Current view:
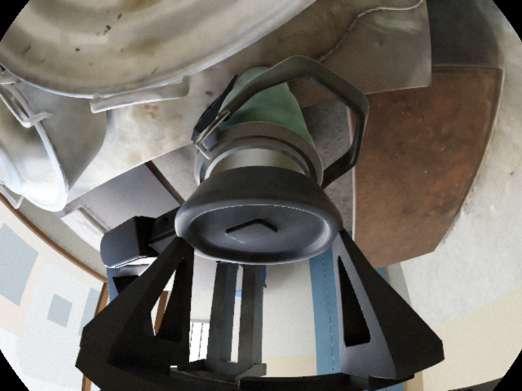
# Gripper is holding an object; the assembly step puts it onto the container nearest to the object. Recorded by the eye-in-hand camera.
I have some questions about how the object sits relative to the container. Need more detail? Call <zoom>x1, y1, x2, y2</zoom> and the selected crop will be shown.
<zoom>130, 60, 360, 290</zoom>
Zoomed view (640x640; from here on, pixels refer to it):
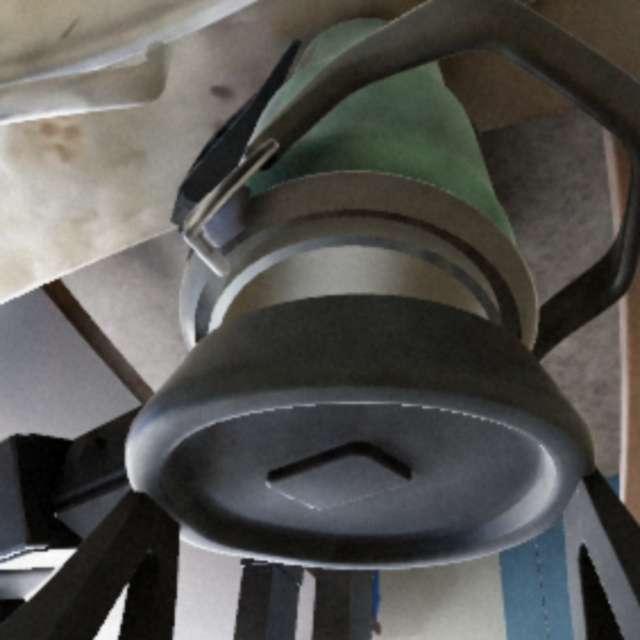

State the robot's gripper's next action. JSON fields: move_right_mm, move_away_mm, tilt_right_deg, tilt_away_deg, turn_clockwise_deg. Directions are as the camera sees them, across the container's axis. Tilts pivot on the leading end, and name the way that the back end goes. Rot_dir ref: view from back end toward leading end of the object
{"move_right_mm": 0.0, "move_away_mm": 3.8, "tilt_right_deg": -1, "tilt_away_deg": -9, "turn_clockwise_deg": 0}
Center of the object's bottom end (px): (353, 419)
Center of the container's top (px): (356, 363)
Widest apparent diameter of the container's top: 297 px
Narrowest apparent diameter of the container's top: 213 px
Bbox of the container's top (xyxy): [206, 237, 503, 451]
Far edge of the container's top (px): (352, 452)
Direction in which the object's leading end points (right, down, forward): [0.01, -0.82, 0.57]
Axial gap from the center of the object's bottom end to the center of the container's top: 19.6 mm
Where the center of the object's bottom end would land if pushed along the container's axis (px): (356, 351)
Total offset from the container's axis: 3.8 mm
